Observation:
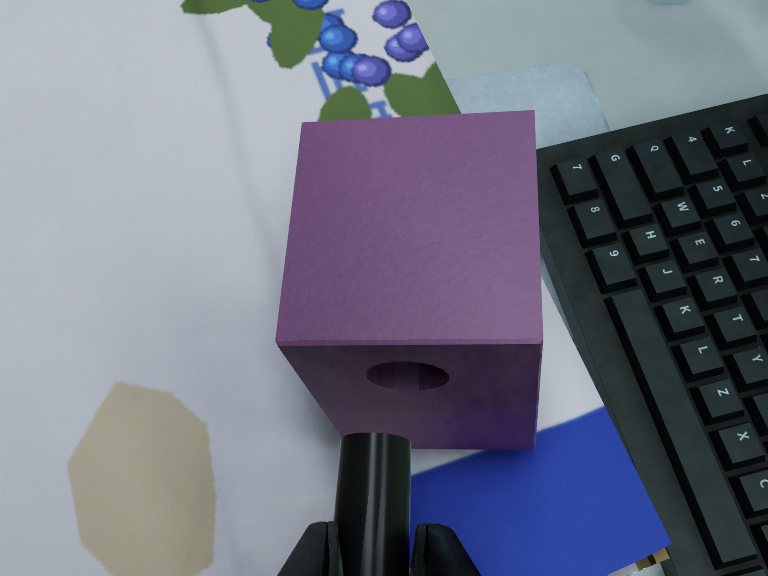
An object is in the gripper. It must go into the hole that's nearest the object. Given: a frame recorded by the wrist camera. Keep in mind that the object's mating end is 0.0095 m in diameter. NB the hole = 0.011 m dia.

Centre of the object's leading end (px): [375, 441]
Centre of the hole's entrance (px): [407, 376]
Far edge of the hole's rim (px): [406, 390]
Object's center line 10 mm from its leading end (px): [371, 522]
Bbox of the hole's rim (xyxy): [365, 361, 449, 390]
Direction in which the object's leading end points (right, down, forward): [0.05, -0.91, 0.41]
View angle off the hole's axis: 70°
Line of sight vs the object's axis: 77°
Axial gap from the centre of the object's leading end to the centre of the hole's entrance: 0.9 cm
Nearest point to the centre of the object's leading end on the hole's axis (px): [404, 442]
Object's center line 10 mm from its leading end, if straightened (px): [371, 521]
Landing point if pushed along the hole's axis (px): [379, 376]
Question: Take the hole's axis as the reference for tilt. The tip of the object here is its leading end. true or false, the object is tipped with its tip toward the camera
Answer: true
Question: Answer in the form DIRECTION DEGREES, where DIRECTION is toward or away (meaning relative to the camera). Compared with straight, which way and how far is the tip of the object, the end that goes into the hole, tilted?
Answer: toward 2
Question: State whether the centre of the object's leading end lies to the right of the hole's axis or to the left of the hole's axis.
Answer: Left
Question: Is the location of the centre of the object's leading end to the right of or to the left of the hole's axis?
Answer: Left
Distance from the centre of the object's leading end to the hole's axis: 0.4 cm
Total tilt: 2°
